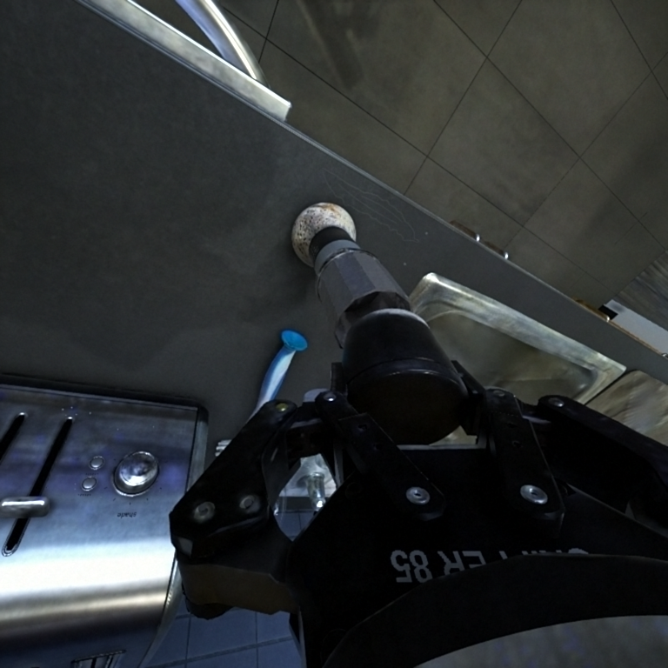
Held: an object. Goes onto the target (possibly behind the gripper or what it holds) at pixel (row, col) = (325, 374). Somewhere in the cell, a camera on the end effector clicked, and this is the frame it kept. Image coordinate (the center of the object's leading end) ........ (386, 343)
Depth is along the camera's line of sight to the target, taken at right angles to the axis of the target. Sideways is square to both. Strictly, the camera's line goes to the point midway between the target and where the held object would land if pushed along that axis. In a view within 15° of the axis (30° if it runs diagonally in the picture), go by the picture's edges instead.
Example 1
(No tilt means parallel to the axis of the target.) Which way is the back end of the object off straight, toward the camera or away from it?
Toward the camera, by 6.3°.

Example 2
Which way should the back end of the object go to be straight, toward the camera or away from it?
Away from the camera, by 6.3°.

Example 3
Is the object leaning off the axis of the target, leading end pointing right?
yes

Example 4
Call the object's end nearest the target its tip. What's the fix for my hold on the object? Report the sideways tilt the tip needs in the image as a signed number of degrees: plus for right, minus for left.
-11.5°

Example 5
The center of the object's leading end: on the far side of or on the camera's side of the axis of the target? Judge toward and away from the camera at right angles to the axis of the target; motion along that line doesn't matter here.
far side

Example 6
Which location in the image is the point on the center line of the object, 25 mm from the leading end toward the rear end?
(393, 374)

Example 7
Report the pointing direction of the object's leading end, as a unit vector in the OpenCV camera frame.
[0.00, -0.63, 0.78]

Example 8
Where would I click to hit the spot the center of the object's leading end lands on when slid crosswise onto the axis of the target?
(379, 334)
